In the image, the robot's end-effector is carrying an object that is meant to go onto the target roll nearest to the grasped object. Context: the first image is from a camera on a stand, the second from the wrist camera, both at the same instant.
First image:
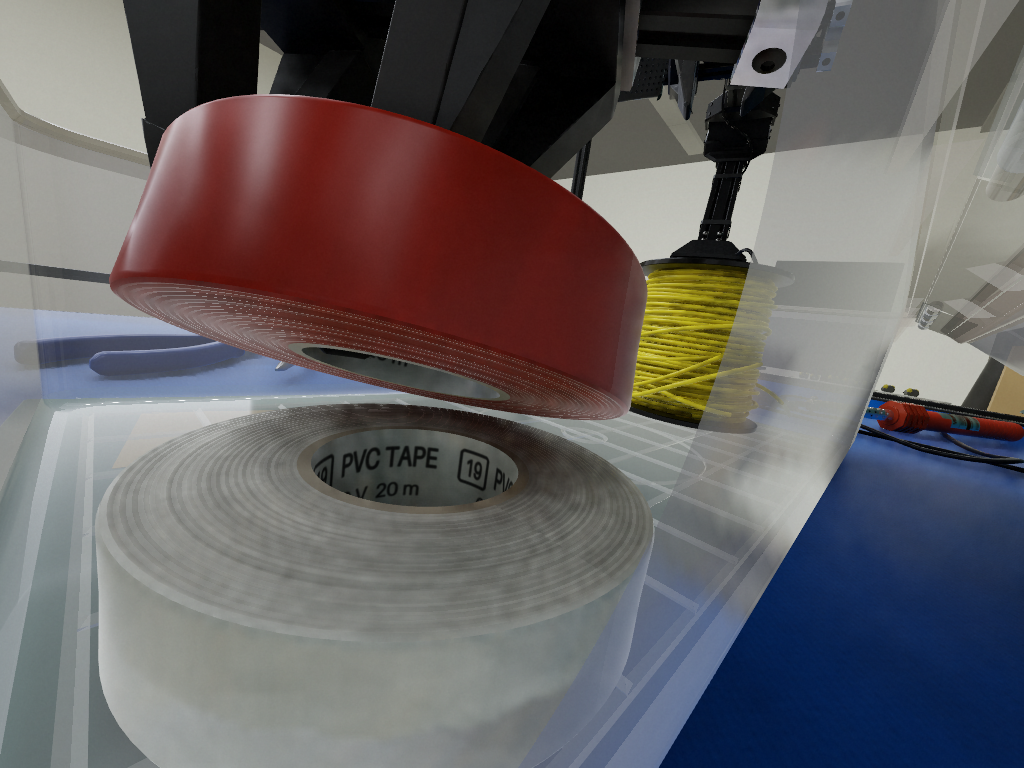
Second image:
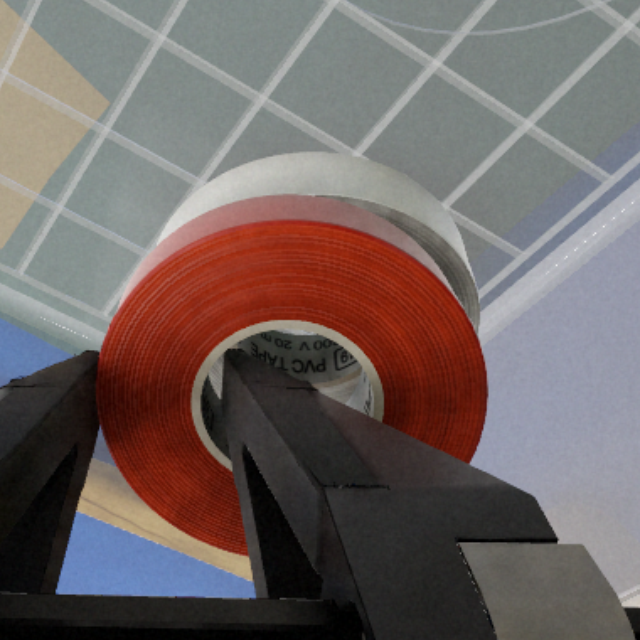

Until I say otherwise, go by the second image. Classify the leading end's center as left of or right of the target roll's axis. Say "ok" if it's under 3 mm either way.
Left

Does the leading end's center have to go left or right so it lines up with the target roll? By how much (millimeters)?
Right, 5 mm

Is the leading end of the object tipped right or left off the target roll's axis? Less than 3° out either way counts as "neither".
neither

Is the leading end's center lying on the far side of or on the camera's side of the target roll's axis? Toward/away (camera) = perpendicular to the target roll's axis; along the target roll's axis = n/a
Camera's side

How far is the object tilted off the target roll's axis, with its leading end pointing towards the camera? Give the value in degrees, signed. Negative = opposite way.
-18

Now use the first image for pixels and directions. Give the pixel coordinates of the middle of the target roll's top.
(420, 458)

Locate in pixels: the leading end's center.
(406, 377)

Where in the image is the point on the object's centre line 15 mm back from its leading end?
(426, 293)

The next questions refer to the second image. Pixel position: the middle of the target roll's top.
(307, 333)

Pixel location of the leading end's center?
(283, 362)

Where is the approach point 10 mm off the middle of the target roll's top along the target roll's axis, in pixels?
(308, 366)

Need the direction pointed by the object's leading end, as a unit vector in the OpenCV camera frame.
[0.11, -0.37, 0.92]

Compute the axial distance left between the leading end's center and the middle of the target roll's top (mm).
12 mm

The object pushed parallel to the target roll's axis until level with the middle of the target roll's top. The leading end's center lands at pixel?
(282, 323)

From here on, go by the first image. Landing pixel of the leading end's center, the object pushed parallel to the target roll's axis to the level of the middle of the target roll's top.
(399, 446)
